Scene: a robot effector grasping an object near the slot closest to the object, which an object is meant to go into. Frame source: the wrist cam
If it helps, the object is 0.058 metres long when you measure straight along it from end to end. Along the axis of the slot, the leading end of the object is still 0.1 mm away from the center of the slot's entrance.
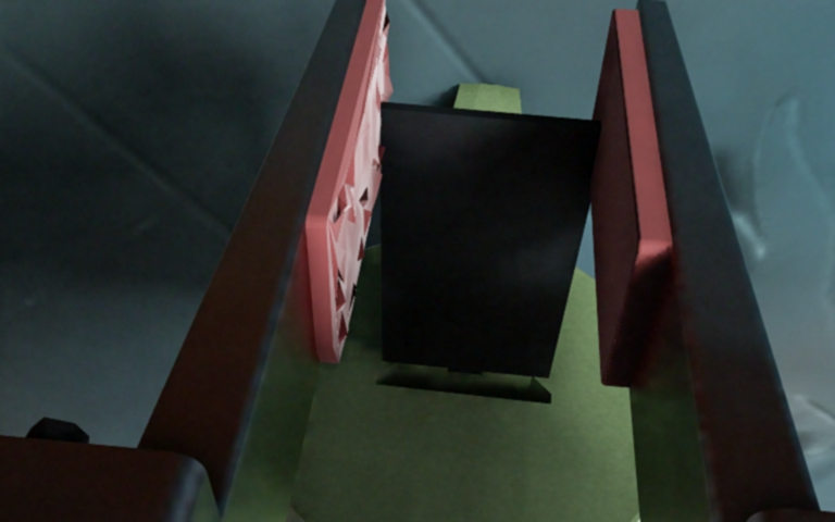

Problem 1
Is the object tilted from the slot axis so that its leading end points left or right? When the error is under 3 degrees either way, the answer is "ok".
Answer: ok
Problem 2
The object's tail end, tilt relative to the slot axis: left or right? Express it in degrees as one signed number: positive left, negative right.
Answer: 1
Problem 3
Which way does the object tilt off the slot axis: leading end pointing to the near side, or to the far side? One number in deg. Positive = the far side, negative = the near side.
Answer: 1
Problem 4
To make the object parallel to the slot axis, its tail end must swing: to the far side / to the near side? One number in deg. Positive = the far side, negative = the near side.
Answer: 1
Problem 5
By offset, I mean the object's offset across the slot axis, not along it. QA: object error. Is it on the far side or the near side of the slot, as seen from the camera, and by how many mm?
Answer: Far side, 2.4 mm
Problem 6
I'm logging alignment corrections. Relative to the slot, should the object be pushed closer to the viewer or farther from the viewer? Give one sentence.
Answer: It should be pushed closer to the viewer.
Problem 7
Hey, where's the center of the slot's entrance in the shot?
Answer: [463, 380]
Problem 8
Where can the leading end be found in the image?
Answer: [464, 369]
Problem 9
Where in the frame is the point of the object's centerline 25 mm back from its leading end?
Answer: [475, 275]
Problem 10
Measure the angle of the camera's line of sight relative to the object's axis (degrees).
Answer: 35
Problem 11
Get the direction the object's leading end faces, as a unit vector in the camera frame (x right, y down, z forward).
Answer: [-0.02, 0.67, 0.74]
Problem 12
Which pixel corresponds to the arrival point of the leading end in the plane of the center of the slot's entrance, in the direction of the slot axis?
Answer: [464, 369]
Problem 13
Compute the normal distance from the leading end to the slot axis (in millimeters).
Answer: 2.4
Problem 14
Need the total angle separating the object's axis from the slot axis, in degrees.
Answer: 1
